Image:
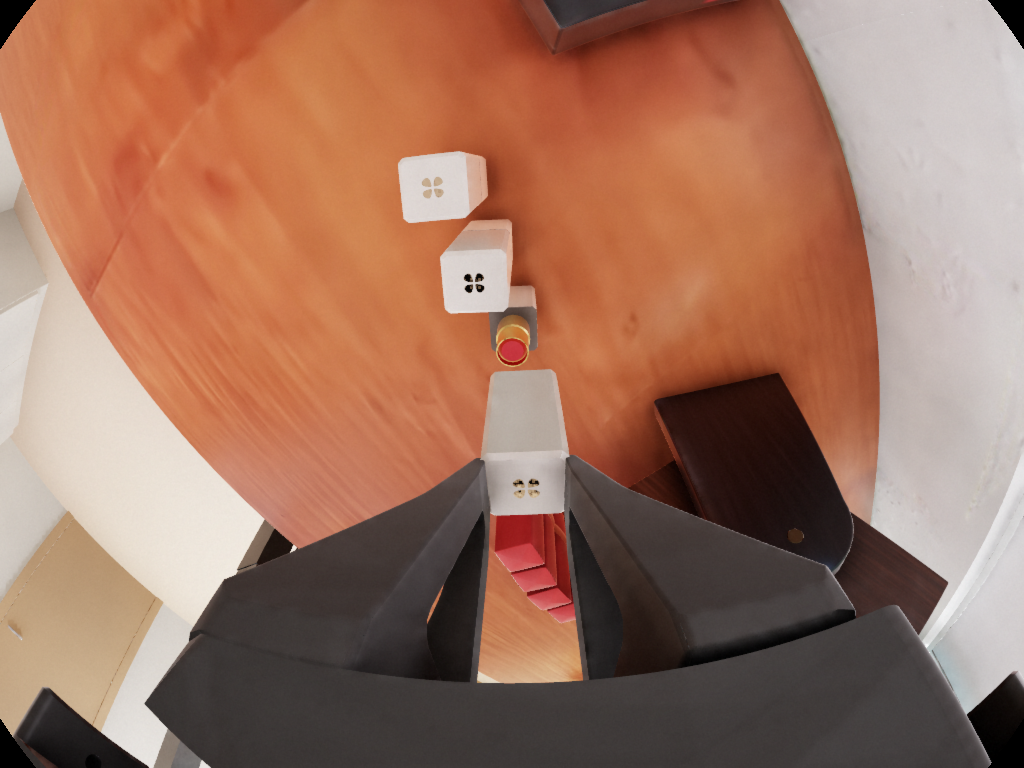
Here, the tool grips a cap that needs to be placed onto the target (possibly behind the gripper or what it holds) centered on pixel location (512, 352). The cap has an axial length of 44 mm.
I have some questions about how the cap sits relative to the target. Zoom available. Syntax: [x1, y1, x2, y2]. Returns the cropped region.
[430, 280, 660, 510]
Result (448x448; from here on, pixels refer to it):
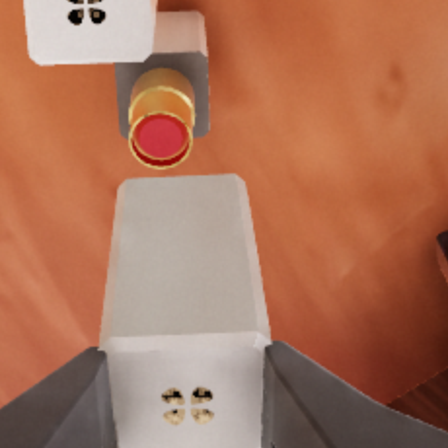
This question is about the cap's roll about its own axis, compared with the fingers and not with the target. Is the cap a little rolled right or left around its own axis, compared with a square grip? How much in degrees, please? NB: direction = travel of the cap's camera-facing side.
0 degrees
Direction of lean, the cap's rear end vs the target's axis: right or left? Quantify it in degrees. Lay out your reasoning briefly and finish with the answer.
Leading end at (183, 231)
30 mm back along its center line: (186, 339)
If it were straight, that would be at (184, 342)
The difference has a component of 1.4 px right
At about 7.07 px/mm, that's 1.4 / 7.07 = 0.2 mm
Its rear end leans asin(0.2 / 30) = 0° that way
Answer: 0 degrees
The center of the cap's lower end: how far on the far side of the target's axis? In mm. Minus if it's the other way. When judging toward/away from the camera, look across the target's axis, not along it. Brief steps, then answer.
Leading end at (183, 231), target at (160, 140)
Gap along the axis ≈ 32.3 mm
Pushed straight on, it lands at (183, 149)
Its miss has a component of 8.5 px away from the camera
Scale that way ≈ 4.38 px/mm
Offset = 8.5 / 4.38 = 1.9 mm
Answer: 1.9
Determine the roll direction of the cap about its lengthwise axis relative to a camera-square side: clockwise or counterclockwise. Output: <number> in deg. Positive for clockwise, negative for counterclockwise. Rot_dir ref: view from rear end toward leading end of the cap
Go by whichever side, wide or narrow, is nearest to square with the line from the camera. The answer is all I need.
-1
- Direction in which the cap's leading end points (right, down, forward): [0.01, -0.48, 0.88]
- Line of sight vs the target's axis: 25 degrees
